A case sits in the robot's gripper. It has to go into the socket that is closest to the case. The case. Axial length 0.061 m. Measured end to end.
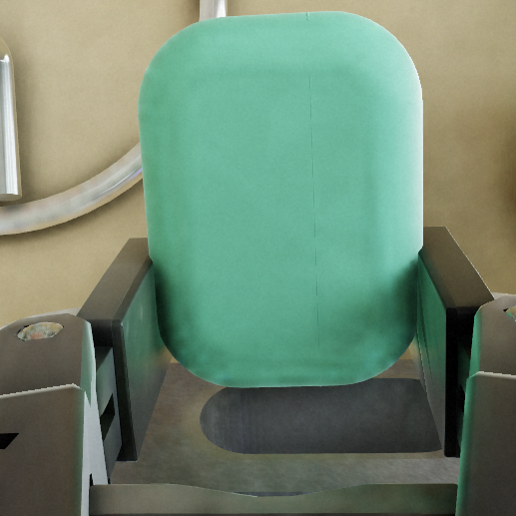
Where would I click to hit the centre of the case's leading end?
(290, 381)
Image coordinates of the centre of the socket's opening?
(331, 412)
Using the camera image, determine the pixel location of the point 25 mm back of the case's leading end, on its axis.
(284, 238)
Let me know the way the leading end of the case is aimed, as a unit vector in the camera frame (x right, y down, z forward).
[0.04, 0.98, 0.19]
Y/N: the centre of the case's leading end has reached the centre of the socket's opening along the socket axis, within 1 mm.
No
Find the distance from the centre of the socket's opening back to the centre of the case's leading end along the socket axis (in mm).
9.3
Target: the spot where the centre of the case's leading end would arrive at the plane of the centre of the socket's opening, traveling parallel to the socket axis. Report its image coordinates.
(291, 428)
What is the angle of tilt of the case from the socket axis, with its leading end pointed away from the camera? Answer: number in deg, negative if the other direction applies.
-6
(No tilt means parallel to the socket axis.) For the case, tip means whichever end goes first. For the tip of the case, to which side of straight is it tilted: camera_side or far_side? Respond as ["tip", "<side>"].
["tip", "camera_side"]
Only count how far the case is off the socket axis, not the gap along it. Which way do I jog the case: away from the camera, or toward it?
away
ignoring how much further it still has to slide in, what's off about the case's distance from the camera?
it's too close
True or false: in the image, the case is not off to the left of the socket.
False
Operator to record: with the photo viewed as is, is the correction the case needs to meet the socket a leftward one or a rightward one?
Rightward
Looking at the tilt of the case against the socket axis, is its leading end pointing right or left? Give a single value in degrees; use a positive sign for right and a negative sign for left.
1
